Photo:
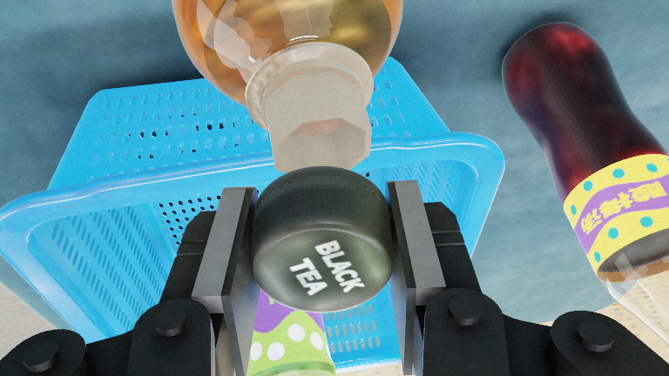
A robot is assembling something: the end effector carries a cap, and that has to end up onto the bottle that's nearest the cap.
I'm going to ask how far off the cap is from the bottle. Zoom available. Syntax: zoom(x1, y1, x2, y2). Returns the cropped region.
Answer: zoom(190, 10, 510, 330)
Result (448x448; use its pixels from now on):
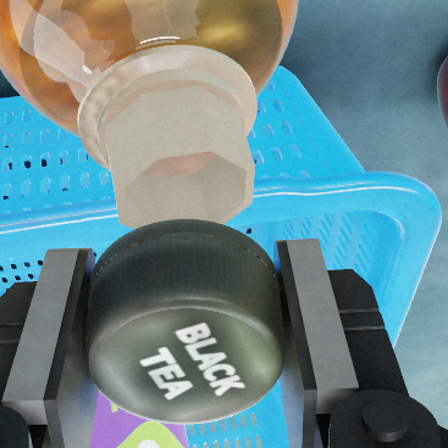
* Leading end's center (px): x=184, y=289
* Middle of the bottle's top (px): x=186, y=195
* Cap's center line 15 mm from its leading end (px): x=185, y=361
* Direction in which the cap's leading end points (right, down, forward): [-0.03, -0.67, 0.75]
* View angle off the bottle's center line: 52 degrees
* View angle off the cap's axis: 45 degrees
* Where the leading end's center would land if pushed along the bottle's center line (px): x=169, y=216

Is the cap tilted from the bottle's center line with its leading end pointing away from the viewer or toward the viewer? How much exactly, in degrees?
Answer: Away, 14 degrees

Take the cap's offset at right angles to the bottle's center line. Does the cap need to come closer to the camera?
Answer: Yes.

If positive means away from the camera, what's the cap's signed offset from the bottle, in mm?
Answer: +4.6 mm
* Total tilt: 16 degrees
